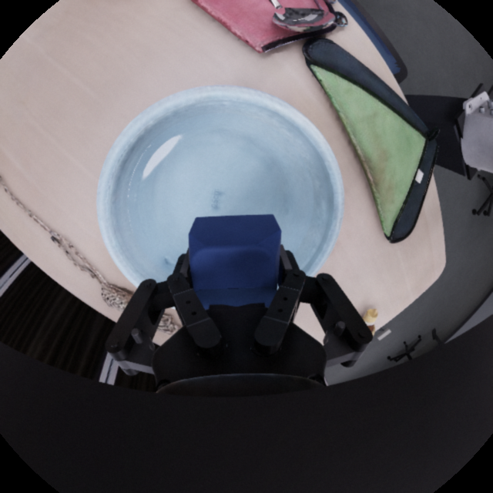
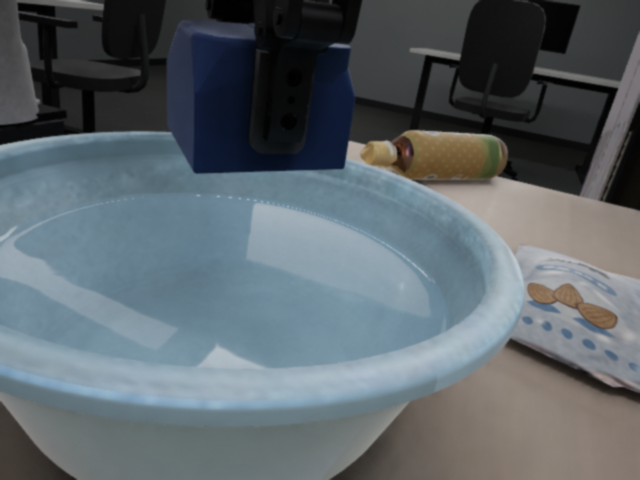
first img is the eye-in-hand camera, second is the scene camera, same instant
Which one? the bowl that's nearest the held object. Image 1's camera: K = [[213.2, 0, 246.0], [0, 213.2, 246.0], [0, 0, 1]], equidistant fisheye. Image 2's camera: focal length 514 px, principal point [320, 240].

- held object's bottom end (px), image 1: [235, 250]
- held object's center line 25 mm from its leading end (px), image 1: [236, 266]
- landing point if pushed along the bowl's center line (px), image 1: [233, 231]

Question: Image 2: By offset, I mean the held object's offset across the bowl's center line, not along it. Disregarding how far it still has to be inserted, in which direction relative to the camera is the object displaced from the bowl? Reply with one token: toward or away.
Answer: away

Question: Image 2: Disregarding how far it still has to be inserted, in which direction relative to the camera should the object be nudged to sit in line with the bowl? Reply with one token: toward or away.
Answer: toward

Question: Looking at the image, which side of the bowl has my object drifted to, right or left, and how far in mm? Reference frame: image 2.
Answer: Right, 6.7 mm
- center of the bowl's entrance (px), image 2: [229, 230]

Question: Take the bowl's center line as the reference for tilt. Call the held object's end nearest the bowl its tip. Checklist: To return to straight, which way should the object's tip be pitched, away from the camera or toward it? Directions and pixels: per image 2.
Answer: The tip should be pitched 4° toward the camera.
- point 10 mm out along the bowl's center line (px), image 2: [231, 210]
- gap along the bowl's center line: 36.5 mm
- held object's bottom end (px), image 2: [251, 146]

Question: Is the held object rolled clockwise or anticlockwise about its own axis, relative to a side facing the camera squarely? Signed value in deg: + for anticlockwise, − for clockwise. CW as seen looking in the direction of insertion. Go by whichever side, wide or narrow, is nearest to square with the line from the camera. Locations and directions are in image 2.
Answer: +18
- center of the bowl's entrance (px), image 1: [220, 222]
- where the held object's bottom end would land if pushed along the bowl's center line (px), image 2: [244, 219]
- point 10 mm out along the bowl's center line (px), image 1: [220, 226]
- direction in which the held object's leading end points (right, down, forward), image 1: [-0.06, -0.48, 0.87]

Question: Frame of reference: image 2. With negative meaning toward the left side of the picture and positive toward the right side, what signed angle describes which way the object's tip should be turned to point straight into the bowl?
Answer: -2°

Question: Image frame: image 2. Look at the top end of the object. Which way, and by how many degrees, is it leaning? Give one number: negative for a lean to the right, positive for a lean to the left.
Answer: +2°

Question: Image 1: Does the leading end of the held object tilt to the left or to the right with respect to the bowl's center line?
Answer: right

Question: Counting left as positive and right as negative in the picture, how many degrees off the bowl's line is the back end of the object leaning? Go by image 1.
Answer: 3°
